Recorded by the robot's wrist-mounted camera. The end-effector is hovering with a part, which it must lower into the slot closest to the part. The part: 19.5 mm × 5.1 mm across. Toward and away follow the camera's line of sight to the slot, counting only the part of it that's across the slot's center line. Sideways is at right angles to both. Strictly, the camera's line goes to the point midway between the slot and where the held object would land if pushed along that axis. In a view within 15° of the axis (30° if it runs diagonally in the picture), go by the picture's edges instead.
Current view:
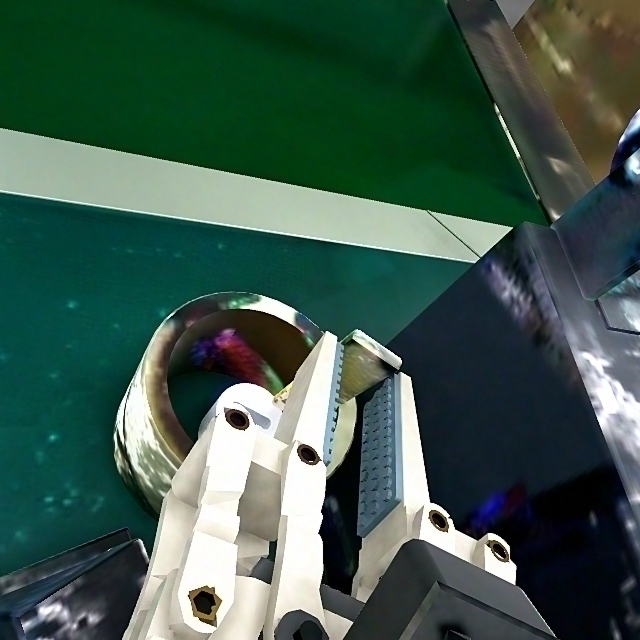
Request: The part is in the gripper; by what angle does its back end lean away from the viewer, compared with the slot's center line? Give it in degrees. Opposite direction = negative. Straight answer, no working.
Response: -9
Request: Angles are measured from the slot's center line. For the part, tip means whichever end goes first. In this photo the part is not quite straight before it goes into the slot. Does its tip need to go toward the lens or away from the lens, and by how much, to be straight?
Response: Toward the lens, 9°
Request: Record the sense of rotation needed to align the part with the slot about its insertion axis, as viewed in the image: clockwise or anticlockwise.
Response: anticlockwise
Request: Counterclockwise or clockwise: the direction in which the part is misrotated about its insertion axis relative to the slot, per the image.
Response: clockwise
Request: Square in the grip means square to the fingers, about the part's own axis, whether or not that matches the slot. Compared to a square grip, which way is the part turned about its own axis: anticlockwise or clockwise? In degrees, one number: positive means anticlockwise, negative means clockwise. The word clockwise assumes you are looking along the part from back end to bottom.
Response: -7
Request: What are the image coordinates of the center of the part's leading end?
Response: (290, 411)
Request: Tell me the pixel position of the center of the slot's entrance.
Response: (250, 415)
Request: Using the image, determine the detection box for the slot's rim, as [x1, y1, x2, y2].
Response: [230, 401, 270, 429]
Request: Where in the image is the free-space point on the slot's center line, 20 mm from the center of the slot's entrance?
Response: (266, 397)
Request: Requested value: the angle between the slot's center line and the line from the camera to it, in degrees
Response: 31
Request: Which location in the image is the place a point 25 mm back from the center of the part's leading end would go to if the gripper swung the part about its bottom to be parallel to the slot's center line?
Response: (315, 387)
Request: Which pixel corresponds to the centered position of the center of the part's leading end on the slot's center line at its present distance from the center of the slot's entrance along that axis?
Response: (266, 397)
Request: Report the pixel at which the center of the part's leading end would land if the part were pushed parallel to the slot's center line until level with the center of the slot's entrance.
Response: (273, 428)
